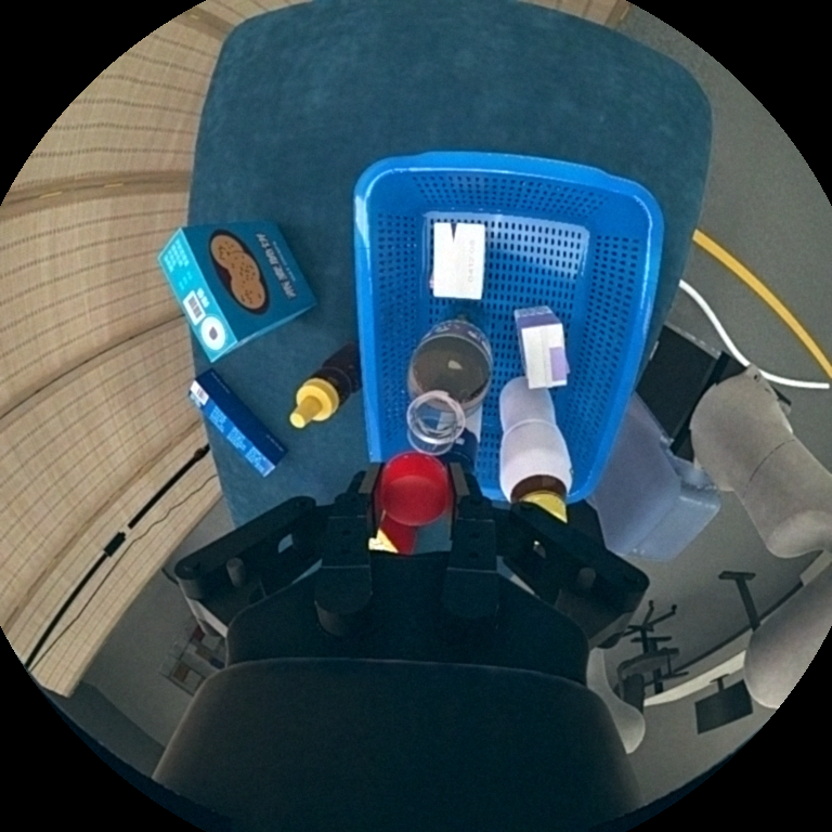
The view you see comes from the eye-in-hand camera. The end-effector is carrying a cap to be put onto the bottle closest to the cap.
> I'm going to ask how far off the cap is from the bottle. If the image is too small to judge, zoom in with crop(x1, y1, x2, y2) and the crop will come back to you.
crop(320, 380, 480, 540)
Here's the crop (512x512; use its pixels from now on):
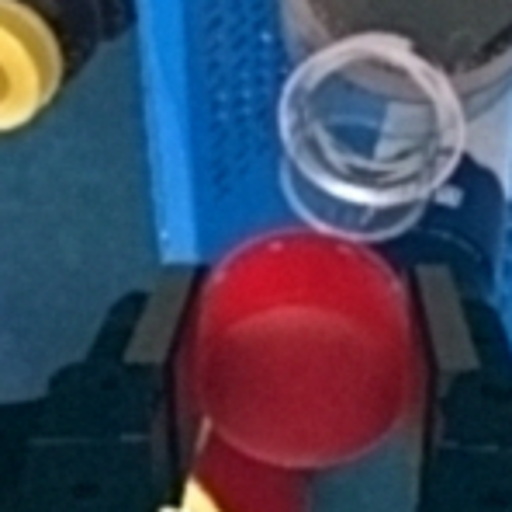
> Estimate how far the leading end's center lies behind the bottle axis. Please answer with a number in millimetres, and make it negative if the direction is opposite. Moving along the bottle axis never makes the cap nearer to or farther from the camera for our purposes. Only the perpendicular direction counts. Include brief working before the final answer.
Leading end at [304, 320], bottle at [354, 180]
Gap along the axis ≈ 26.1 mm
Pushed straight on, it lands at [338, 217]
Its miss has a component of 39.6 px away from the viewer
Scale that way ≈ 4.87 px/mm
Offset = 39.6 / 4.87 = 8.1 mm
=> +8.1
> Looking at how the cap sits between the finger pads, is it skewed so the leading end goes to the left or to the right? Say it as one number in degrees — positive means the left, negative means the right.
+1
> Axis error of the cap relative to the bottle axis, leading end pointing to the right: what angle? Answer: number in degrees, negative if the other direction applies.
-9
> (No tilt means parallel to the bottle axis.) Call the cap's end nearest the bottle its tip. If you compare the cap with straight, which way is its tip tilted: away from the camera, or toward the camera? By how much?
Away from the camera, 12 degrees
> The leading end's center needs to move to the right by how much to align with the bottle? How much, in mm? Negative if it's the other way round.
+0.7
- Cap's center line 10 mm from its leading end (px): [303, 360]
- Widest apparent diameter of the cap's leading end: 207 px
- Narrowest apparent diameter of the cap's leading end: 173 px
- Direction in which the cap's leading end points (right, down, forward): [0.01, -0.37, 0.93]
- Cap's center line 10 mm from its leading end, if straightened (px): [289, 367]
